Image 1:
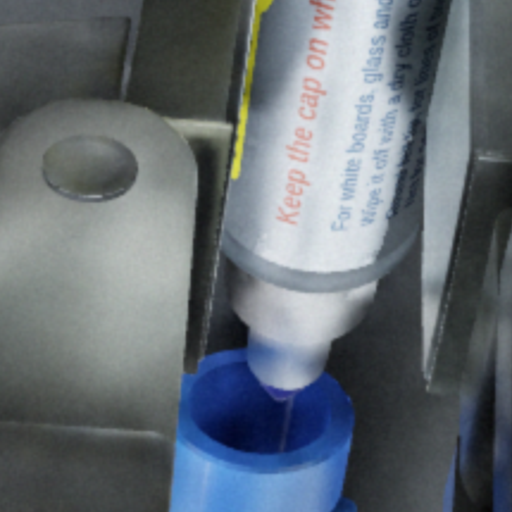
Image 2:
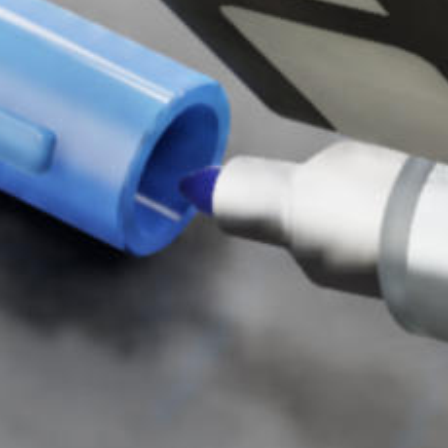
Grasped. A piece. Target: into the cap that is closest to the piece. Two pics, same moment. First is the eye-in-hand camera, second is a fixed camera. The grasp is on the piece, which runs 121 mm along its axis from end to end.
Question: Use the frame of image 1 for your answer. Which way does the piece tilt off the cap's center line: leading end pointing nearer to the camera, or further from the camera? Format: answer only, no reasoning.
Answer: further

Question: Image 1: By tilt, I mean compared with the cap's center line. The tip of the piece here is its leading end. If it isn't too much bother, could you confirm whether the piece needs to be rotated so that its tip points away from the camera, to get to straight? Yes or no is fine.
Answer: No

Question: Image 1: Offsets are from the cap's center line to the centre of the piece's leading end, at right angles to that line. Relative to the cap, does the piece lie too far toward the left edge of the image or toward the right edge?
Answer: It lies too far toward the right edge.

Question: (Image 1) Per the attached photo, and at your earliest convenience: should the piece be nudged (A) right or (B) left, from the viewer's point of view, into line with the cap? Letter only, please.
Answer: B
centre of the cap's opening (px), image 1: (259, 406)
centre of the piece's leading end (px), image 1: (279, 395)
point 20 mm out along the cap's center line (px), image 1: (289, 225)
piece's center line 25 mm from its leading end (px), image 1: (309, 225)
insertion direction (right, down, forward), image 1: [-0.19, 0.89, 0.42]
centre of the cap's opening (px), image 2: (177, 169)
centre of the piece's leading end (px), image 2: (181, 185)
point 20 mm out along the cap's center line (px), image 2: (361, 259)
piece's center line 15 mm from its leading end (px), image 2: (316, 210)
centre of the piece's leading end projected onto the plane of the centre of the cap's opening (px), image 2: (166, 177)
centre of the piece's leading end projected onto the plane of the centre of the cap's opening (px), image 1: (277, 409)

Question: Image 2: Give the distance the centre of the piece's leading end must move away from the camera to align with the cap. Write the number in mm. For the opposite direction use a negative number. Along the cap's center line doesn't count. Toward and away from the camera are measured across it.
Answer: 1.2
